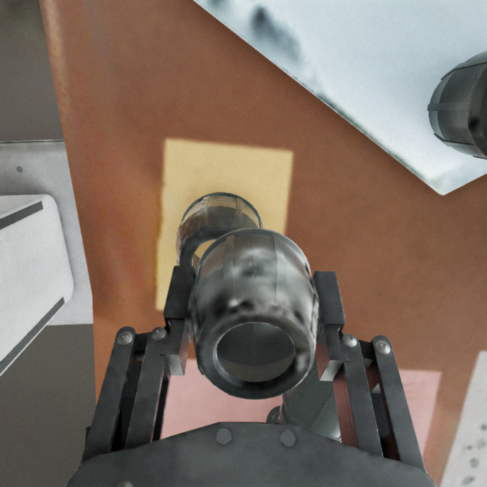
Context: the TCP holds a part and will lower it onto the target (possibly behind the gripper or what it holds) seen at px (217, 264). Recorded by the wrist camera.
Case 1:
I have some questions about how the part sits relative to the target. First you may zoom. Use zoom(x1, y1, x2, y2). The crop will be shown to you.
zoom(130, 150, 400, 420)
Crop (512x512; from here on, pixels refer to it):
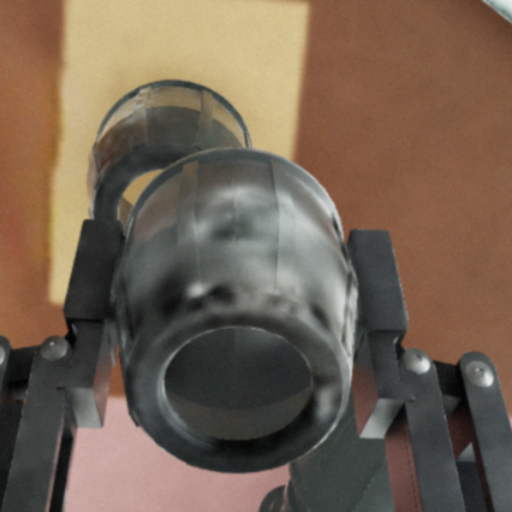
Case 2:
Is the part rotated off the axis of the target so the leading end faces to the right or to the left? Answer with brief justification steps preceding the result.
Leading end at (233,248)
30 mm back along its center line: (235,331)
If it were straight, that would be at (241,323)
The difference has a component of 5.1 px to the left
At about 5.76 px/mm, that's 5.1 / 5.76 = 0.9 mm
Its rear end leans asin(0.9 / 30) = 2° that way, so its leading end points to the right
=> Right
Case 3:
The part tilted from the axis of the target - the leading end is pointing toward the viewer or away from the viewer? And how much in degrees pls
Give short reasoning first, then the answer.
If it were straight, the part would be seen about 26° from end-on
It's seen about 29° from end-on
Its rear end leans 29 - 26 = 3° away from the viewer, so its leading end points toward the viewer
=> 3° toward
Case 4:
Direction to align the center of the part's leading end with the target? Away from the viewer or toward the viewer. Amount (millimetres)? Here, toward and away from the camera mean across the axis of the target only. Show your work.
Leading end at (233,248), target at (166,217)
Gap along the axis ≈ 13.3 mm
Pushed straight on, it lands at (230,223)
Its miss has a component of 5.1 px away from the viewer
Scale that way ≈ 3.95 px/mm
Offset = 5.1 / 3.95 = 1.3 mm
=> 1.3 mm toward
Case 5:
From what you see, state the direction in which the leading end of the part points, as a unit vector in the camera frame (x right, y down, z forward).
[0.01, -0.38, 0.92]
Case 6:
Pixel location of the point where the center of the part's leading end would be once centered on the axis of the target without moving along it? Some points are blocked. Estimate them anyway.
(163,242)
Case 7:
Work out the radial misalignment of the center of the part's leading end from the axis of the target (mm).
15.0
